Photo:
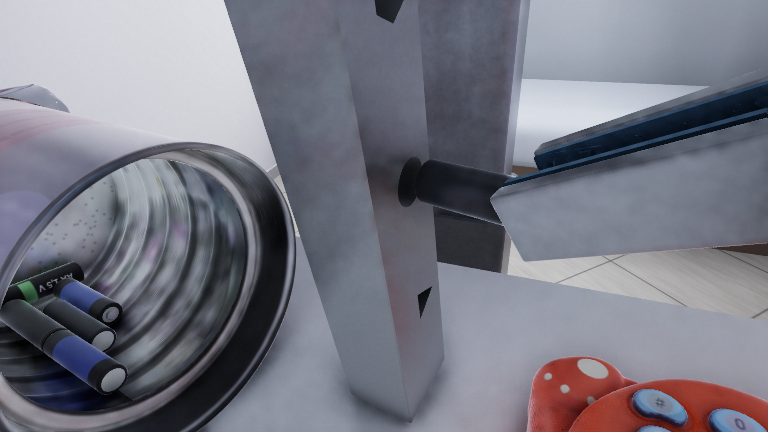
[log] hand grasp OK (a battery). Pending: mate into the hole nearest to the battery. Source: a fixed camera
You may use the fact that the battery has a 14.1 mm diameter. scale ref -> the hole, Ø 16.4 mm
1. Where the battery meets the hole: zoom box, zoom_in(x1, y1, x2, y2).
zoom_in(380, 100, 540, 260)
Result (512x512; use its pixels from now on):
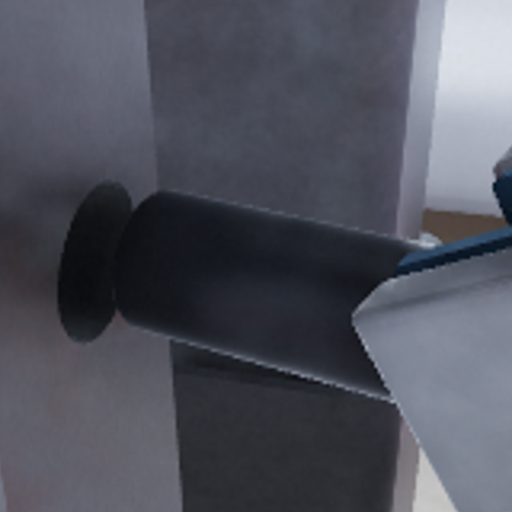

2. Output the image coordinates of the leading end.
(139, 255)

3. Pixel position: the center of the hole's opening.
(98, 262)

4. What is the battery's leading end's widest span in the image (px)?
136

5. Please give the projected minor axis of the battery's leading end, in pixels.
71

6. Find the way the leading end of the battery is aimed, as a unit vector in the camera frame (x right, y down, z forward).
[-0.78, -0.25, 0.58]

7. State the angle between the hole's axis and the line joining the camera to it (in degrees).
65

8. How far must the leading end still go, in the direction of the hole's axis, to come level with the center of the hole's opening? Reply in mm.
2.9 mm

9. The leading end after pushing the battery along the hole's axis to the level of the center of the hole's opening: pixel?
(113, 250)

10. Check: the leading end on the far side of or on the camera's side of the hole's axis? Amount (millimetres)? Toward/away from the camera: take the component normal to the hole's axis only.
3.0 mm to the far side

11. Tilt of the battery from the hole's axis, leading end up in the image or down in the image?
up

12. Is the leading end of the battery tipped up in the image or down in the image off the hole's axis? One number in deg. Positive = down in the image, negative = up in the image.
-2

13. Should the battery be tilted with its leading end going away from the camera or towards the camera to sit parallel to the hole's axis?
towards

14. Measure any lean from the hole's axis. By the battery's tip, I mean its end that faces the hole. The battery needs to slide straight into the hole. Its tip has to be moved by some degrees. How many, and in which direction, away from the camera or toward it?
8 degrees, toward the camera.
